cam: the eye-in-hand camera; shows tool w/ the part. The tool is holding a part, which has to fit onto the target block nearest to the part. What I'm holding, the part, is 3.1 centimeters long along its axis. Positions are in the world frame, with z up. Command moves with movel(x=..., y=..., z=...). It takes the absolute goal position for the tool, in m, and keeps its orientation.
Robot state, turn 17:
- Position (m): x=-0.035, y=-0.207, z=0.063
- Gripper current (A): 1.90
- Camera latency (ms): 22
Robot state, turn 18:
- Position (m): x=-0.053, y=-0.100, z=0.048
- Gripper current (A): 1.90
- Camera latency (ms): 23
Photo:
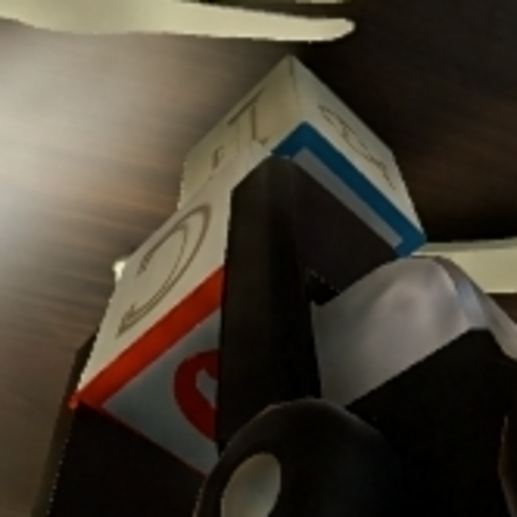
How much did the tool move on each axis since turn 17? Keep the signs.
x=-0.018, y=0.107, z=-0.015

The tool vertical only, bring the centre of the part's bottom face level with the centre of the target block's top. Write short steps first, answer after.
Now at x=-0.053, y=-0.100, z=0.048
Move by x=0.000, y=0.000, z=-0.003
x: -0.053 + 0.000 = -0.053
y: -0.100 + 0.000 = -0.100
z: 0.048 - 0.003 = 0.045
Answer: movel(x=-0.053, y=-0.100, z=0.045)
